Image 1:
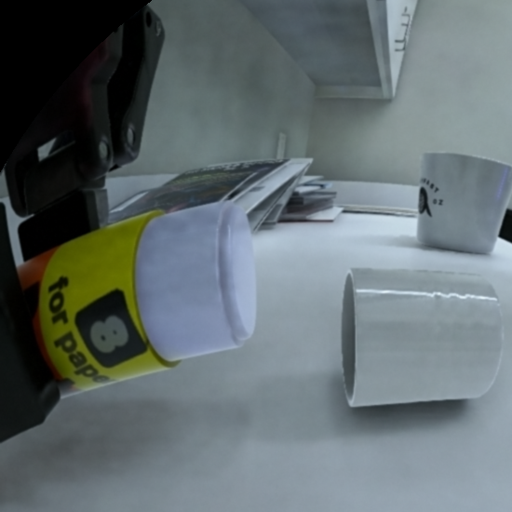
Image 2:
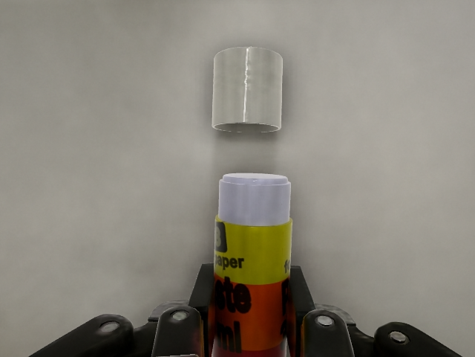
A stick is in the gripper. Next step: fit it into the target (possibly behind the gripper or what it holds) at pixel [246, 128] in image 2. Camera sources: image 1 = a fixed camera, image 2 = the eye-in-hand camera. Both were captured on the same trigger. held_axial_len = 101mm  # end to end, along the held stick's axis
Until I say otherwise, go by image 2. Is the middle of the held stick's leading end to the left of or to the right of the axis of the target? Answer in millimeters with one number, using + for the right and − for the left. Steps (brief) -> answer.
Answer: Leading end at (255, 175), target at (246, 128)
Gap along the axis ≈ 20.0 mm
Pushed straight in, it lands at (256, 122)
Its miss has a component of 10.2 px to the right
Scale that way ≈ 2.51 px/mm
Offset = 10.2 / 2.51 = 4.1 mm
Final answer: 4.1
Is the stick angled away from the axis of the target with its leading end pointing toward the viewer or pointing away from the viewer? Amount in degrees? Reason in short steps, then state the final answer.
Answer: Leading end at (255, 175)
50 mm back along its center line: (250, 303)
If it were straight, that would be at (251, 308)
The difference has a component of 4.5 px away from the viewer
At about 1.02 px/mm, that's 4.5 / 1.02 = 4.4 mm
Its rear end leans asin(4.4 / 50) = 5° that way, so its leading end points toward the viewer
Final answer: 5 degrees toward
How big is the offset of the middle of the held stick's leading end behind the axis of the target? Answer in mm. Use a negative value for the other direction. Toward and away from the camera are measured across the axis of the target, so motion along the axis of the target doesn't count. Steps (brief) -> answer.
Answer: Image 2: leading end at (255, 175), target at (246, 128)
Image 1: leading end at (245, 271), target at (347, 337)
Let g be the gap along the axis, d the offset away from image 2's camera, and s the offset to the right in image 2
s ≈ 4.1 mm
In image 2 it looks 17.5 mm out along the axis: 0.99 g + 0.14 d = 17.5
In image 1 it looks -13.2 mm across the axis (down is positive): 0.93 d + 0.36 s = -13.2
Solving: g = 19.9 mm, d = -15.8 mm
Final answer: -15.8
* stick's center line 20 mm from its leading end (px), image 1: (147, 293)
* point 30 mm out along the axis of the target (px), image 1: (207, 348)
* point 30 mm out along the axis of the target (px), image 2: (244, 199)
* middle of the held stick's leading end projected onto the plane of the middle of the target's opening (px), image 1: (353, 267)
